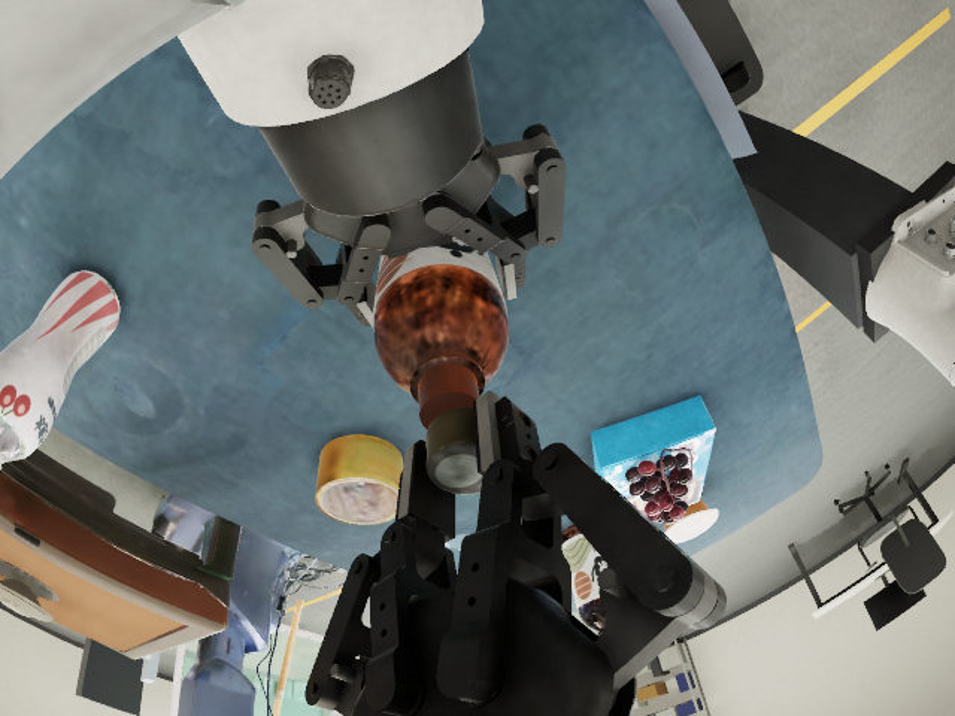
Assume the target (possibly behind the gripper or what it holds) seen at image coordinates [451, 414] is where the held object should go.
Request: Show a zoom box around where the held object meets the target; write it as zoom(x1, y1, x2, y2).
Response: zoom(370, 350, 520, 500)
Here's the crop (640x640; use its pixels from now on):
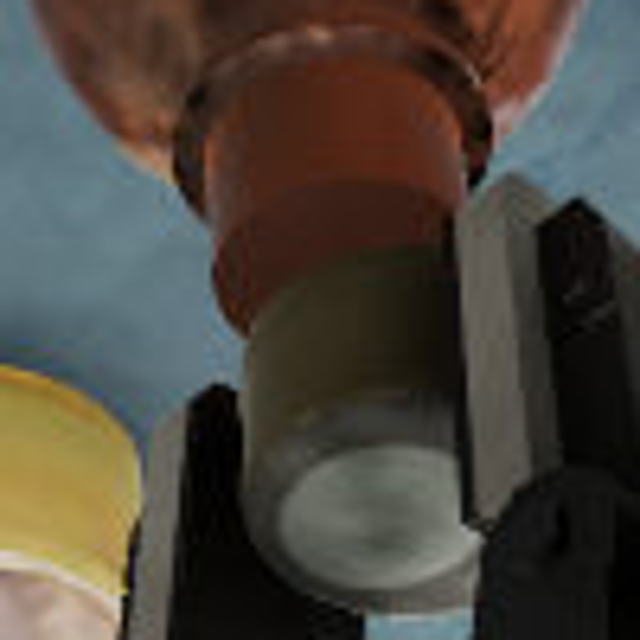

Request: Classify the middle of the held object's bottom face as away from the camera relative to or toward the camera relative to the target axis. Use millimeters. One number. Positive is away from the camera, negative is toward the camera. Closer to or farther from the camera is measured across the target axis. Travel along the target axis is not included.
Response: 5.0

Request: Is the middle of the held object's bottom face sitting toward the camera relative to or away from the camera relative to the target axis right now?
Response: away

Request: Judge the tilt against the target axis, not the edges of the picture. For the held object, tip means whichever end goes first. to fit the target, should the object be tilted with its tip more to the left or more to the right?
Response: left

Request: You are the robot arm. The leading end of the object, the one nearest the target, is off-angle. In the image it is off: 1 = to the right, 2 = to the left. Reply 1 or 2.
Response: 1

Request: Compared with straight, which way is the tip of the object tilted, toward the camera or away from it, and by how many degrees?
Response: Away from the camera, 6°

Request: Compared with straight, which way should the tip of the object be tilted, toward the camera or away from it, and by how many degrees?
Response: Toward the camera, 6°
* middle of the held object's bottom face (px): (409, 371)
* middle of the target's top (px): (347, 276)
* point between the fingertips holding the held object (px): (401, 401)
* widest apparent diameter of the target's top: 270 px
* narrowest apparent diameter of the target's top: 185 px
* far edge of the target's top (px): (360, 364)
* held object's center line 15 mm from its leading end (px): (413, 492)
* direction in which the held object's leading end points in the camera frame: [-0.04, -0.56, 0.83]
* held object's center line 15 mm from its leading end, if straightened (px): (429, 501)
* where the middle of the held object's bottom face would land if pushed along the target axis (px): (400, 306)
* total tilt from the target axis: 7°
